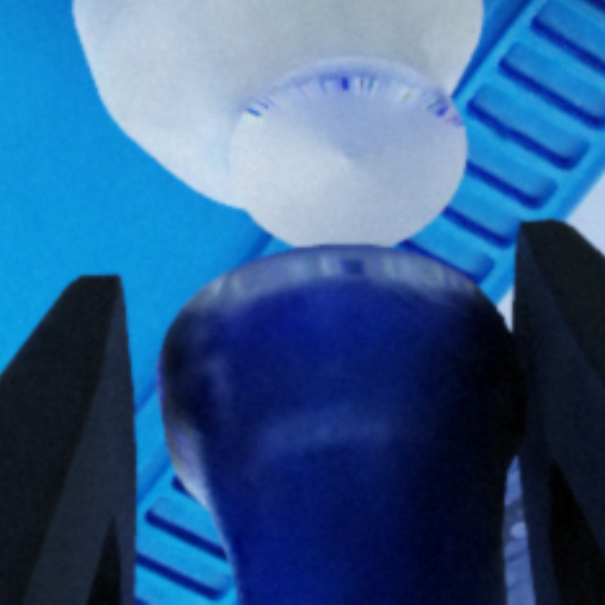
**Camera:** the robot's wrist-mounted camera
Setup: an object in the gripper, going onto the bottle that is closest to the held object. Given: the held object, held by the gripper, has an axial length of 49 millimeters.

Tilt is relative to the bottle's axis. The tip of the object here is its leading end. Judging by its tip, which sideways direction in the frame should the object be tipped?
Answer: Left

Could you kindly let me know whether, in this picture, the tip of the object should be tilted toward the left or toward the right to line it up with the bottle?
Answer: The tip should be tilted toward the left.

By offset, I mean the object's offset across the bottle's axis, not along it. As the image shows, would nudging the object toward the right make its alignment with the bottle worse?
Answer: No

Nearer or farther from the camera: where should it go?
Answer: nearer

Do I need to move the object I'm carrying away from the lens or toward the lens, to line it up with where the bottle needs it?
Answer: I need to move it toward the lens.

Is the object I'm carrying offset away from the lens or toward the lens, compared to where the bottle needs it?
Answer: It's offset away from the lens.

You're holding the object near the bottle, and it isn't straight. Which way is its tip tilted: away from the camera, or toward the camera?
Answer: toward

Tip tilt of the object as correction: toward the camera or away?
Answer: As correction, the tip should be tilted 11° away from the camera.
